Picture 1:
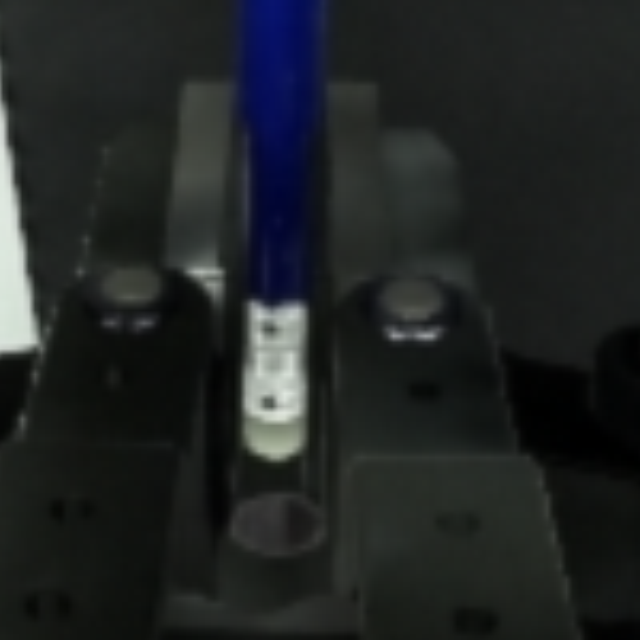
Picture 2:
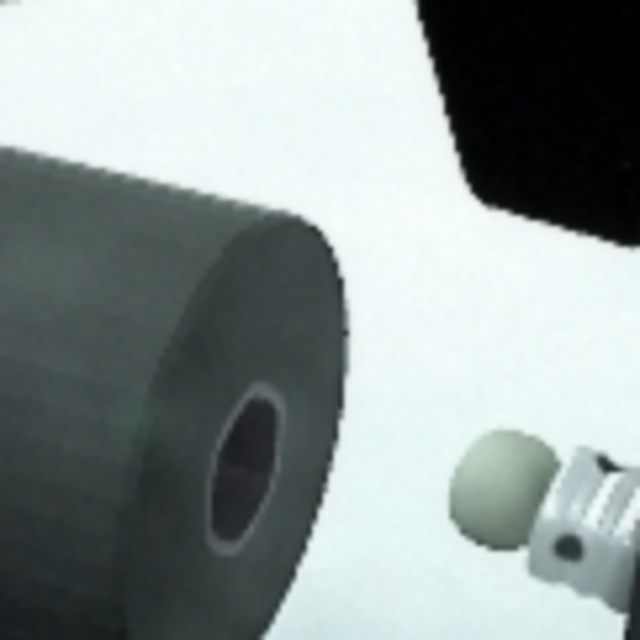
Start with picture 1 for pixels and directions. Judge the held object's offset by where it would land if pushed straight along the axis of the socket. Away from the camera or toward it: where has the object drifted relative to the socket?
Toward it
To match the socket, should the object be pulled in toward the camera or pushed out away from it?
Pushed out
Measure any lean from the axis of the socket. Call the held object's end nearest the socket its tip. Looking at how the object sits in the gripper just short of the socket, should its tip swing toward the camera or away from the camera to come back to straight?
Its tip should swing 7° away from the camera.
